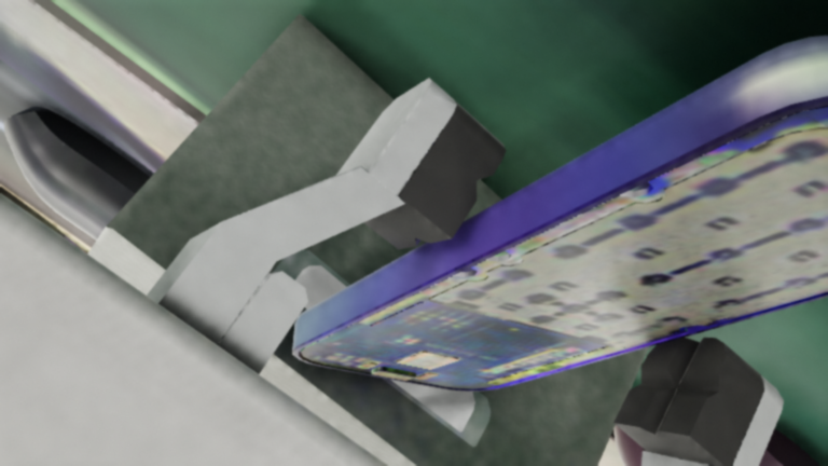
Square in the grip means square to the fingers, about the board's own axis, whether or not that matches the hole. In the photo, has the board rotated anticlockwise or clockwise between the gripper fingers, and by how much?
It has rotated 24.8° anticlockwise between the fingers.

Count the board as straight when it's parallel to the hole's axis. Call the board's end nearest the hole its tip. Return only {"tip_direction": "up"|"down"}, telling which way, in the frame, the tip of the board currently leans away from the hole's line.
{"tip_direction": "down"}

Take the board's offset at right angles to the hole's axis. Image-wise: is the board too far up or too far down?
Too far down

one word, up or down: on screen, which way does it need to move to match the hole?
up

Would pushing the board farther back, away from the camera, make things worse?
No

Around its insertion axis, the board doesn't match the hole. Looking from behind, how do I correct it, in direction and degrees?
Clockwise by 27.5°

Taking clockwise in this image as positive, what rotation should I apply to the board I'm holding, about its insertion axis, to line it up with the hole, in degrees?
+27.5°

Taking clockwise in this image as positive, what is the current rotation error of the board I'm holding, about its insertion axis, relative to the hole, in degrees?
-27.5°

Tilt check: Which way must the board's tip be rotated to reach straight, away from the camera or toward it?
The tip must be rotated 6.2° away from the camera.
